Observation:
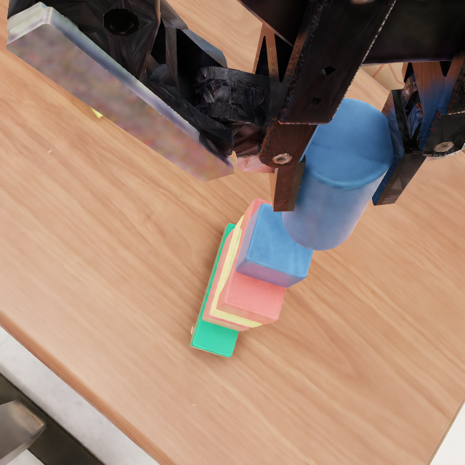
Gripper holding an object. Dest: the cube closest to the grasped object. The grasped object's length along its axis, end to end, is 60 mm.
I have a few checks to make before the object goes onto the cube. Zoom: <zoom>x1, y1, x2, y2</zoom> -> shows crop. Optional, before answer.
<zoom>185, 30, 465, 310</zoom>
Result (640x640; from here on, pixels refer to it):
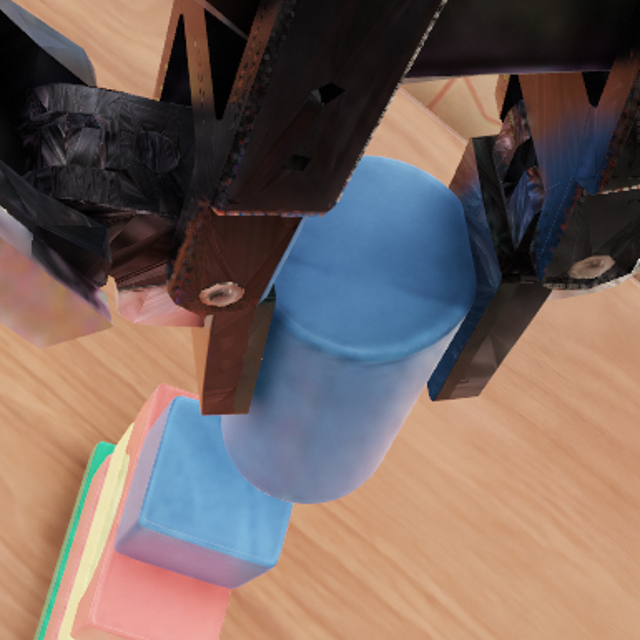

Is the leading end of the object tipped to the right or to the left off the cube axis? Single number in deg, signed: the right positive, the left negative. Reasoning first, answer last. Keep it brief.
Leading end at x=304, y=425
50 mm back along its center line: x=353, y=293
If it were straight, that would be at x=431, y=319
The difference has a component of 72.5 px to the left
At about 6.92 px/mm, that's 72.5 / 6.92 = 10.5 mm
Its back end leans asin(10.5 / 50) = 12° that way, so its leading end points to the right
=> 12

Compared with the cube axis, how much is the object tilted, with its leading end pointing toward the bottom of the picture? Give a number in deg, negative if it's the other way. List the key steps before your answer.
Leading end at x=304, y=425
50 mm back along its center line: x=353, y=293
If it were straight, that would be at x=431, y=319
The difference has a component of 25.0 px toward the top of the picture
At about 6.81 px/mm, that's 25.0 / 6.81 = 3.7 mm
Its back end leans asin(3.7 / 50) = 4° that way, so its leading end points toward the bottom of the picture
=> 4

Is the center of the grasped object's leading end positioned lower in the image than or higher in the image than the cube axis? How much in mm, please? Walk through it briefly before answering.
Leading end at x=304, y=425, cube at x=227, y=478
Gap along the axis ≈ 27.2 mm
Pushed straight on, it lands at x=258, y=464
Its miss has a component of 15.9 px toward the top of the picture
Scale that way ≈ 4.78 px/mm
Offset = 15.9 / 4.78 = 3.3 mm
=> 3.3 mm higher
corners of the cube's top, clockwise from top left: x=175, y=389, x=312, y=435, x=279, y=570, x=137, y=524
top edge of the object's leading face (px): x=299, y=349
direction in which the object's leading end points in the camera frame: [0.03, 0.33, 0.94]
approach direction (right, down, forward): [-0.18, 0.26, 0.95]
